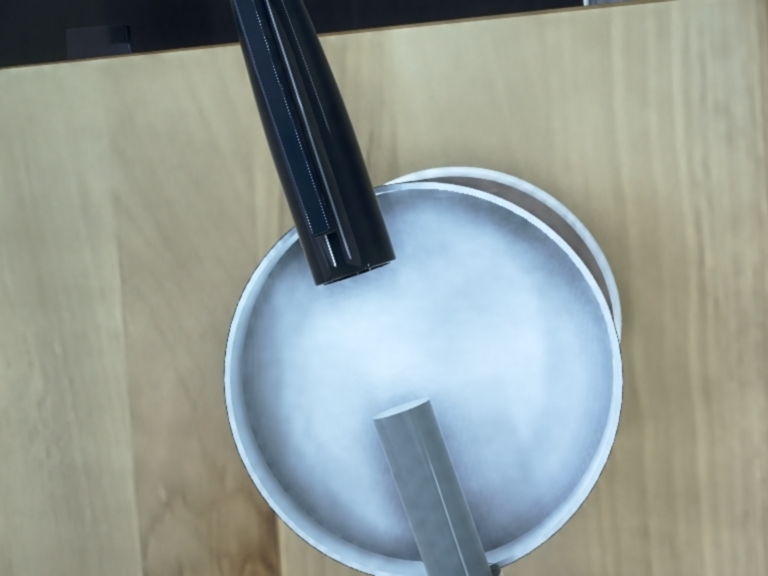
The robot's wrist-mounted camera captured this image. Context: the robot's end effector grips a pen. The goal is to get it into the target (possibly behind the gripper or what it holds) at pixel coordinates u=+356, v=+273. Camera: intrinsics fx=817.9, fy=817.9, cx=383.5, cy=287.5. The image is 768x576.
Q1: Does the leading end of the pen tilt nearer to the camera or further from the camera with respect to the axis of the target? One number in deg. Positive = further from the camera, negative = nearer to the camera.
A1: +1

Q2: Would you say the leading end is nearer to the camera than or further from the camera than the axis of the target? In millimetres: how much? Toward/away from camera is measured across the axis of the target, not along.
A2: Unclear from this view: somewhere between 9.0 mm nearer and 6.0 mm further. I'd look again from closer, or from another side.

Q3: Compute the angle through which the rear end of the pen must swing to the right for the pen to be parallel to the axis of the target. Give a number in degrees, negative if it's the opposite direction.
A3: -1
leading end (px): (401, 408)
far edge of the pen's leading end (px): (400, 405)
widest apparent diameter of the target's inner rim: 71 px
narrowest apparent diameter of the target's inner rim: 3 px
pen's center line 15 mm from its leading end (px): (435, 505)
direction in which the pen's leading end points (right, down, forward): [-0.33, -0.94, 0.03]
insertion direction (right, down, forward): [-0.32, -0.95, 0.01]
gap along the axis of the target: 20.7 mm
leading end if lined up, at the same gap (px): (402, 410)
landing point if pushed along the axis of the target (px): (356, 274)
